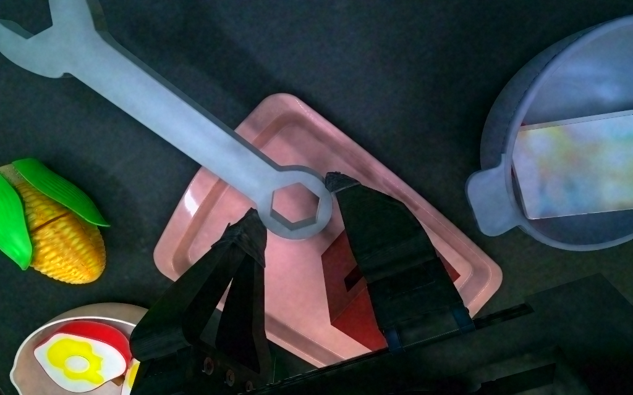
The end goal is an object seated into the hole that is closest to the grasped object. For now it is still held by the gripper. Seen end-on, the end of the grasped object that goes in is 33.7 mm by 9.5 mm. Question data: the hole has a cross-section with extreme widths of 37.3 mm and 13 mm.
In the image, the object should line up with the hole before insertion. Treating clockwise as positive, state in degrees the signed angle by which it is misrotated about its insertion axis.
+6°
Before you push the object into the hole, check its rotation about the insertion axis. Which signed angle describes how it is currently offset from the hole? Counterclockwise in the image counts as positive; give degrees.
-6°
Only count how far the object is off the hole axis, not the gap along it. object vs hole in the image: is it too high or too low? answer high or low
high
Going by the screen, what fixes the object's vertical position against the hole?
Bring it lower
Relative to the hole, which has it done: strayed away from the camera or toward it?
away
